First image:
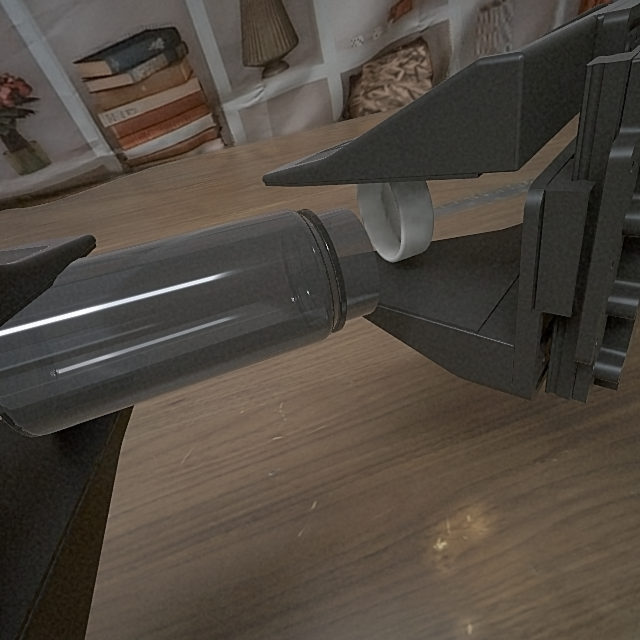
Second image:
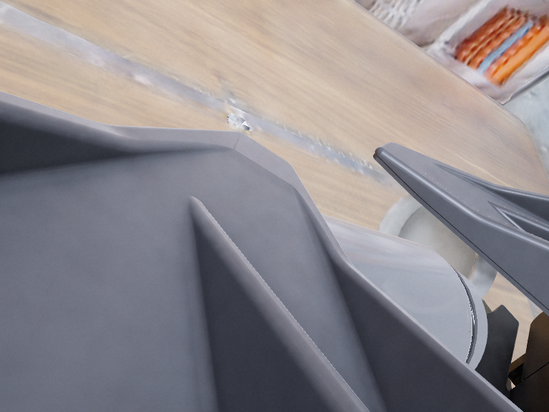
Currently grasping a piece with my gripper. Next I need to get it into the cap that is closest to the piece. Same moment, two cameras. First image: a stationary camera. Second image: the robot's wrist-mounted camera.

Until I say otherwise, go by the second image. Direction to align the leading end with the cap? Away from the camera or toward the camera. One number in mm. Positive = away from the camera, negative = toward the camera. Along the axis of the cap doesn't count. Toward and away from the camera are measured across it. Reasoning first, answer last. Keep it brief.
The second image: leading end at (424, 325), cap at (422, 249)
The first image: leading end at (352, 262), cap at (377, 212)
Let g be the gap along the axis, d the offset away from the second image's camera, and s the offset downward in the second image
s ≈ 19.0 mm
In the second image it looks -4.4 mm out along the axis: 0.57 g + 0.82 d - 0.08 s = -4.4
In the first image it looks 10.2 mm out along the axis: 0.93 g + 0.33 d - 0.14 s = 10.2
Solving: g = 20.0 mm, d = -17.4 mm
=> +17.4
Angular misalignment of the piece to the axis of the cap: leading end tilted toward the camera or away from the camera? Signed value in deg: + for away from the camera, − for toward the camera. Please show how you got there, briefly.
If it were straight, the piece would be seen about 33° from end-on
It's seen about 27° from end-on
Its tail end leans 33 - 27 = 6° toward the camera, so its leading end points away from the camera
=> +6
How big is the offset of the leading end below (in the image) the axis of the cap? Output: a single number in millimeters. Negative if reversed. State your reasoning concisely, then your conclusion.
Leading end at (424, 325), cap at (422, 249)
Gap along the axis ≈ 20.0 mm
Pushed straight in, it lands at (468, 329)
Its miss has a component of 71.1 px down in the image
Scale that way ≈ 3.74 px/mm
Offset = 71.1 / 3.74 = 19.0 mm
=> +19.0
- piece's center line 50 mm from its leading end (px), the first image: (171, 314)
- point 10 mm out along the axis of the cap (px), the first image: (349, 221)
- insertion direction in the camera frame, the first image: [0.93, -0.34, 0.16]
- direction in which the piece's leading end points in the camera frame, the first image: [0.92, -0.30, 0.27]
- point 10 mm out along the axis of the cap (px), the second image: (401, 244)
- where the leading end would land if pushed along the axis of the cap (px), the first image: (416, 239)
